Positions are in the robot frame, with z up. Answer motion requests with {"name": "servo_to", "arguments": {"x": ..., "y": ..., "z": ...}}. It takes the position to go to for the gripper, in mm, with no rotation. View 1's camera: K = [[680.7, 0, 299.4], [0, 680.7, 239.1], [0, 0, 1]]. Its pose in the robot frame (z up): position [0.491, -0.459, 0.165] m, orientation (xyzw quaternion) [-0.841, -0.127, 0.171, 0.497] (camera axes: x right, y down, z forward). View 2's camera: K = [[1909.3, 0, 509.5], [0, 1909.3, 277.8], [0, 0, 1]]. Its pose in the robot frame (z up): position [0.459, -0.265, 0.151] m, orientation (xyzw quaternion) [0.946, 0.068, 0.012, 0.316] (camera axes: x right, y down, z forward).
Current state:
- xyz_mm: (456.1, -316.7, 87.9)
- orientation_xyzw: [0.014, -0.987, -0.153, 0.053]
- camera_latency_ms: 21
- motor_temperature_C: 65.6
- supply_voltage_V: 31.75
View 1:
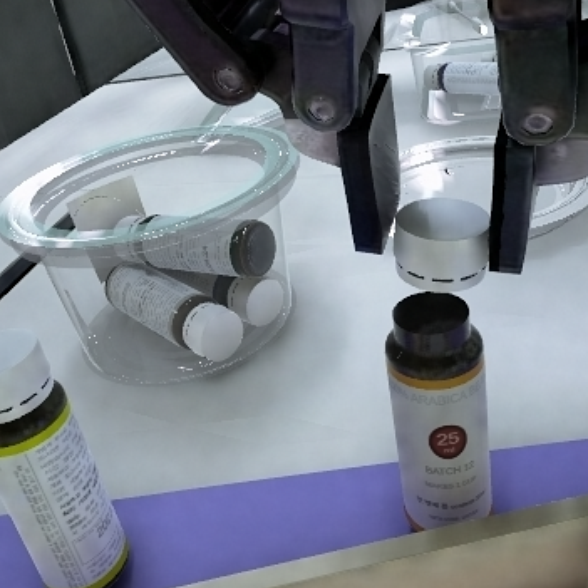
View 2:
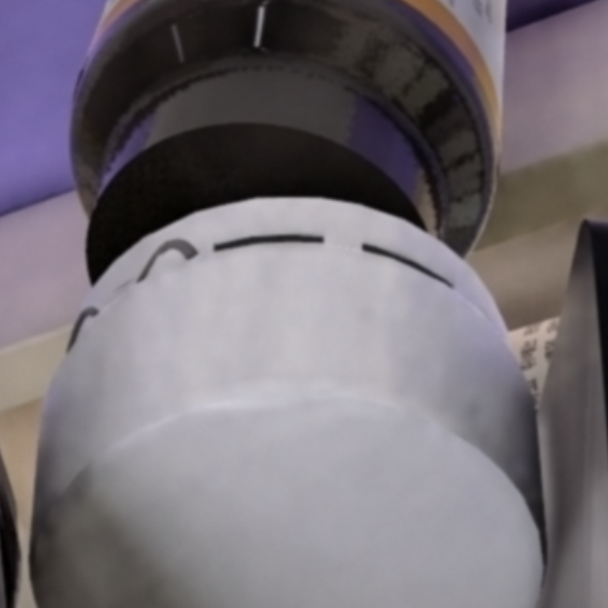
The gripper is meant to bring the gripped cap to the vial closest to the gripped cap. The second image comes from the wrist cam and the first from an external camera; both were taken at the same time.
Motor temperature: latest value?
65.6 C
